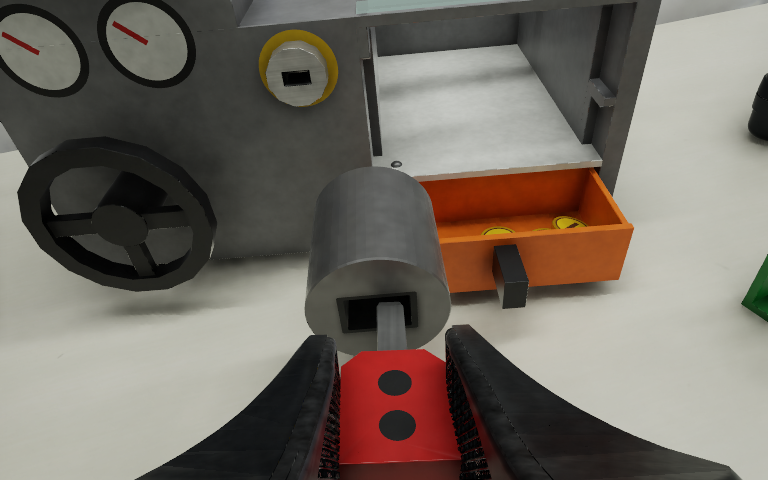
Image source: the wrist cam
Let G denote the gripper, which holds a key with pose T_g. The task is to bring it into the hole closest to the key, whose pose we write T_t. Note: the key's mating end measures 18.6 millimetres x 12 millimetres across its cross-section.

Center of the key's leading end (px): (389, 303)
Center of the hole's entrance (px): (378, 313)
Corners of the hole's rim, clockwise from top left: (342, 300), (410, 294), (411, 325), (348, 330)
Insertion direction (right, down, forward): [-0.04, -0.64, 0.77]
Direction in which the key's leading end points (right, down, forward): [-0.03, -0.53, 0.85]
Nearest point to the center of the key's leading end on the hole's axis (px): (378, 316)
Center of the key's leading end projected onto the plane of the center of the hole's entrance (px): (389, 299)
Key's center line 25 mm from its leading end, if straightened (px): (394, 372)

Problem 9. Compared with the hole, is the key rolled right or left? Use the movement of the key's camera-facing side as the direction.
Right

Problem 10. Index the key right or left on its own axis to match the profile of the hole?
Left

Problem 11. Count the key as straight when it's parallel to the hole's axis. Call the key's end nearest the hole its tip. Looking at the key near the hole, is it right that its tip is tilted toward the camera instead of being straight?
No

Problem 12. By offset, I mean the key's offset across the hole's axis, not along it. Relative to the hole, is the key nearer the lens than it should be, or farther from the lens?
Nearer

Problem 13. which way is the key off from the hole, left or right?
right

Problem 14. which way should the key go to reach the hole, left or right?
left

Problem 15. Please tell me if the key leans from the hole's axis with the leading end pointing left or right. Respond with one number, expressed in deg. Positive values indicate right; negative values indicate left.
1

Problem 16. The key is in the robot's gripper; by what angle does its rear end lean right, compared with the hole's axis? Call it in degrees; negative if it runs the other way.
-1
